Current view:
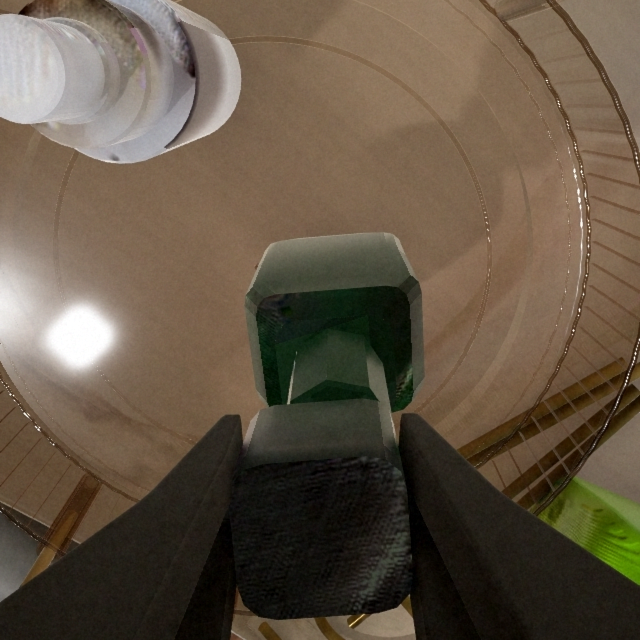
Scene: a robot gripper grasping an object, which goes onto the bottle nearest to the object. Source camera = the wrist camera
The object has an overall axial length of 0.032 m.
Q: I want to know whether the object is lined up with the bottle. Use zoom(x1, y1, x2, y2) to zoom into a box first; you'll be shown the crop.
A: zoom(100, 270, 470, 640)
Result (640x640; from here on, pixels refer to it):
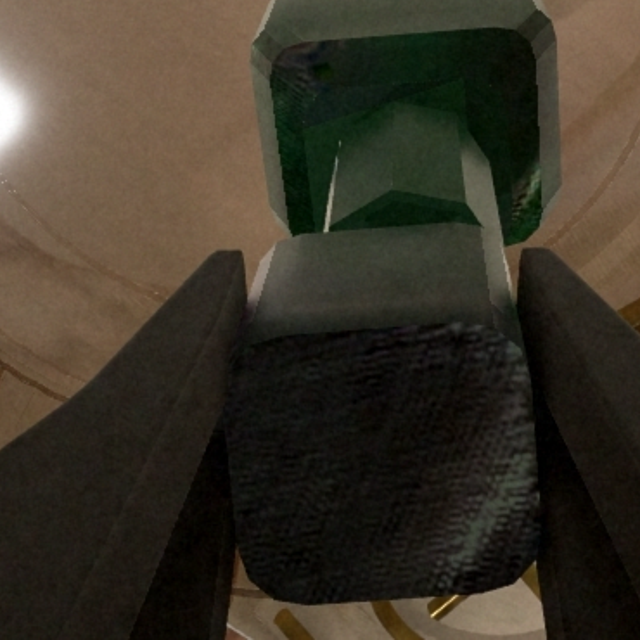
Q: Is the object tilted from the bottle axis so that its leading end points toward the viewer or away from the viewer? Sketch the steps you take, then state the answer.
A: If it were straight, the object would be seen about 34° from end-on
It's seen about 20° from end-on
Its back end leans 34 - 20 = 14° toward the viewer, so its leading end points away from the viewer
=> away
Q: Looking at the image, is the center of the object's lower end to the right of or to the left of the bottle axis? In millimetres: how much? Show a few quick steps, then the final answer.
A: Leading end at [387, 344], bottle at [410, 275]
Gap along the axis ≈ 6.5 mm
Pushed straight on, it lands at [388, 315]
Its miss has a component of 21.5 px to the left
Scale that way ≈ 8.01 px/mm
Offset = 21.5 / 8.01 = 2.7 mm
=> 2.7 mm left
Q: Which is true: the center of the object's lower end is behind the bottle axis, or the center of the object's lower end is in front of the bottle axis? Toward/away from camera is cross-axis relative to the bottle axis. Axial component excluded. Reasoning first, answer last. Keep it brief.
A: Leading end at [387, 344], bottle at [410, 275]
Gap along the axis ≈ 6.5 mm
Pushed straight on, it lands at [388, 315]
Its miss has a component of 40.1 px away from the viewer
Scale that way ≈ 6.98 px/mm
Offset = 40.1 / 6.98 = 5.7 mm
=> behind
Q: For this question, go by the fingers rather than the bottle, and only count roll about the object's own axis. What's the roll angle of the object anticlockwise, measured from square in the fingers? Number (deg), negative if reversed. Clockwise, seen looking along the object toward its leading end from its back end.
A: 5
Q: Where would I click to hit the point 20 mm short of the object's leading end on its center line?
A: [384, 412]
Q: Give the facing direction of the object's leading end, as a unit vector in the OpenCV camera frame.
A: [0.02, -0.11, 0.99]
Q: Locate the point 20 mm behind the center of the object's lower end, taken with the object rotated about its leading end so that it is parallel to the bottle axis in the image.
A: [385, 455]
